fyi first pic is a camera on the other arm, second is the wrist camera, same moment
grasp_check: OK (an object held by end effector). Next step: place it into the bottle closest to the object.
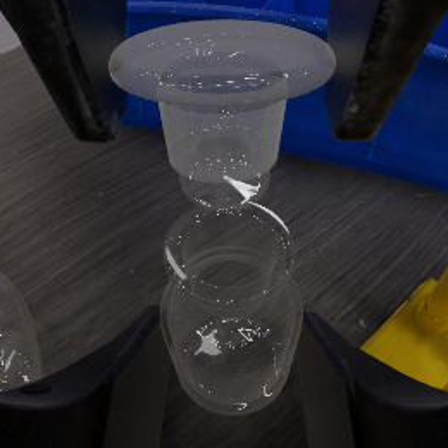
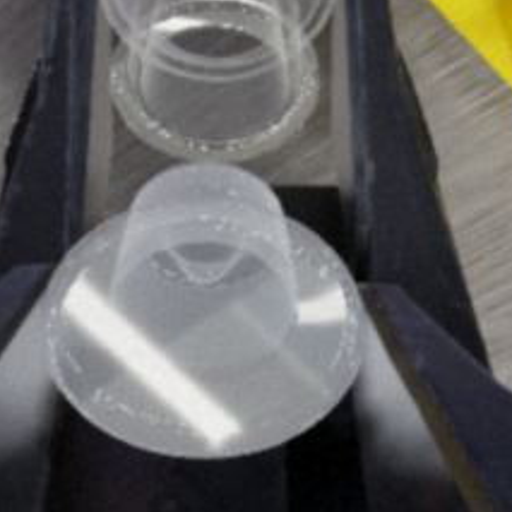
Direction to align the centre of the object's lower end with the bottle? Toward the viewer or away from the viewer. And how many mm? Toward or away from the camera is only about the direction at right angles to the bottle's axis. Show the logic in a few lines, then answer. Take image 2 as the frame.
Image 2: leading end at (206, 226), bottle at (214, 89)
Image 1: leading end at (223, 152), bottle at (228, 245)
Let g be the gap along the axis, d the offset away from image 2's camera, and s the offset to the right in image 2
s ≈ -0.7 mm
In image 2 it looks 18.5 mm out along the axis: 0.65 g + 0.76 d = 18.5
In image 1 it looks 18.2 mm out along the axis: 0.61 g - 0.79 d - 0.05 s = 18.2
Solving: g = 29.1 mm, d = -0.5 mm
Answer: 0.5 mm away
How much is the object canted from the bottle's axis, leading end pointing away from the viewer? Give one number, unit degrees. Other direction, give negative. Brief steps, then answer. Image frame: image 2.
If it were straight, the object would be seen about 47° from end-on
It's seen about 38° from end-on
Its rear end leans 47 - 38 = 9° toward the viewer, so its leading end points away from the viewer
Answer: 9
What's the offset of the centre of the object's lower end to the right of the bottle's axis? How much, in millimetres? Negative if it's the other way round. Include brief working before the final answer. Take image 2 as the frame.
Leading end at (206, 226), bottle at (214, 89)
Gap along the axis ≈ 29.1 mm
Pushed straight in, it lands at (210, 87)
Its miss has a component of 4.5 px to the left
Scale that way ≈ 6.34 px/mm
Offset = 4.5 / 6.34 = 0.7 mm
Answer: -0.7
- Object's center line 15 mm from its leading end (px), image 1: (222, 81)
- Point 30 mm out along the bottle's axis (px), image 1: (226, 150)
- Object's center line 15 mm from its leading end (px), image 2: (203, 302)
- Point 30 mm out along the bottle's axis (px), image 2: (211, 233)
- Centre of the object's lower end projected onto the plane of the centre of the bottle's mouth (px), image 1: (226, 244)
